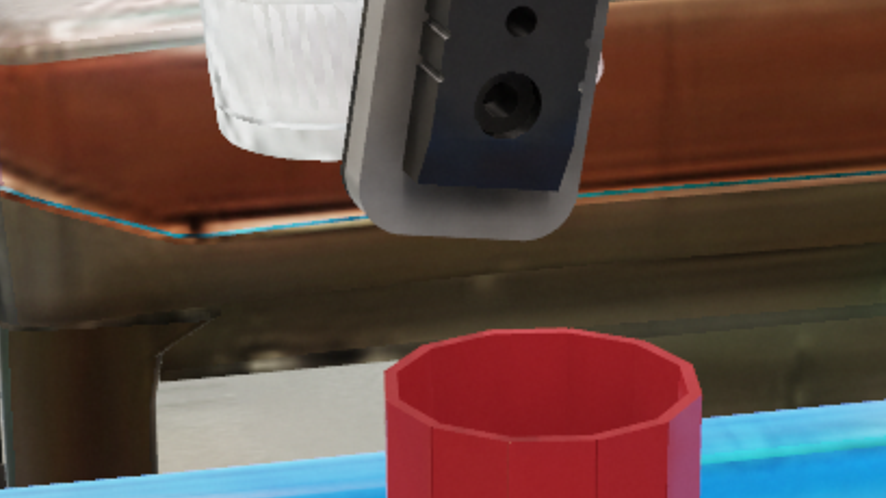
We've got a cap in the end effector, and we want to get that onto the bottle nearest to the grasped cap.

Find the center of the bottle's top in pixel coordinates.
[540, 382]
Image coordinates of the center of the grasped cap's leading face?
[409, 91]
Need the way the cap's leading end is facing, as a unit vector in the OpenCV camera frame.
[0.18, 0.91, 0.37]
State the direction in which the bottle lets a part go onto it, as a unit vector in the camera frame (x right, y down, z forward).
[0.05, 0.94, 0.35]
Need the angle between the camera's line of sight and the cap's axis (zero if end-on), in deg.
72.3°
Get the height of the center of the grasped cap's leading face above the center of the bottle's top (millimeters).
33.3 mm
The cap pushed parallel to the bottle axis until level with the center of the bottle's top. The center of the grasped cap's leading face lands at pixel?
[413, 391]
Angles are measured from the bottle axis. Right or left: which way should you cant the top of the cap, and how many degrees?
Right, 7.5 degrees
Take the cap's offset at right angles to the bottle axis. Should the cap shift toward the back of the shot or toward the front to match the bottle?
Toward the back
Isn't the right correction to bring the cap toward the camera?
No
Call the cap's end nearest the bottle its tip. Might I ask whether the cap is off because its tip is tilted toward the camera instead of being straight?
No
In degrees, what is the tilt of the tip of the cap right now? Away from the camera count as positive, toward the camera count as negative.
+2.4°
